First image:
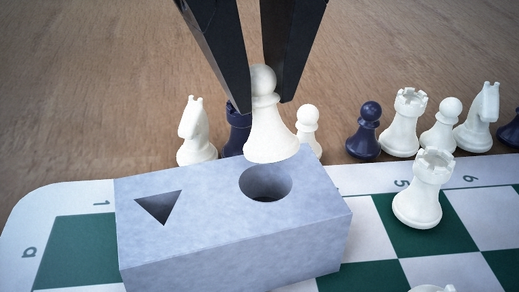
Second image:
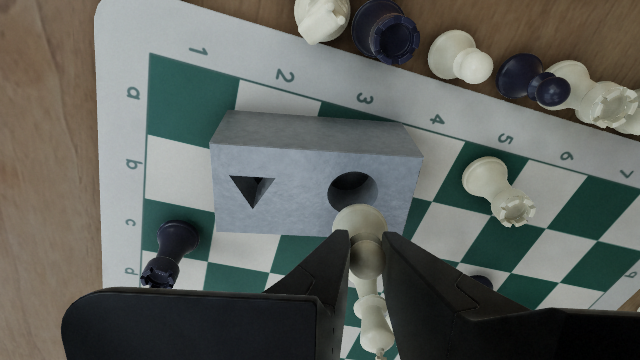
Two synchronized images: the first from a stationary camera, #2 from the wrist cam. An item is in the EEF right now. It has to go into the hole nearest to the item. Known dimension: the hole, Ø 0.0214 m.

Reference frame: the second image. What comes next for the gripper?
Swing the item's rear end 19° further from the camera, pivoting on its leading end. Shift the item 3.7 mm nearer to the camera. Then slide it straight in.
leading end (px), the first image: [272, 151]
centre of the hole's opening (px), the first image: [265, 182]
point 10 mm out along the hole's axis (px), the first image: [266, 163]
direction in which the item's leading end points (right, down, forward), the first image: [0.17, 0.90, 0.40]
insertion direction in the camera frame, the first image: [-0.02, 0.77, 0.64]
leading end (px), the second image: [359, 228]
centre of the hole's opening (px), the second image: [352, 193]
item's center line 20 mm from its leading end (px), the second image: [364, 250]
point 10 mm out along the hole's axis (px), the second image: [355, 207]
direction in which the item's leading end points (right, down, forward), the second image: [0.03, -0.21, 0.98]
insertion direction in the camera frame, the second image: [-0.04, -0.51, 0.86]
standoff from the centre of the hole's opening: 18.7 mm
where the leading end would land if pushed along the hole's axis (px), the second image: [353, 201]
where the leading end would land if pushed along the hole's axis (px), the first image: [270, 188]

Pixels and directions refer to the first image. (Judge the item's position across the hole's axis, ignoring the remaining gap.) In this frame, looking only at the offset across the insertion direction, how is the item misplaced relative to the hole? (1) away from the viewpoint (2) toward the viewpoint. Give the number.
2

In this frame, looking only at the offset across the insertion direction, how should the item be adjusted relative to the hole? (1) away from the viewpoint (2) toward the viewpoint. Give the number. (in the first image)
1
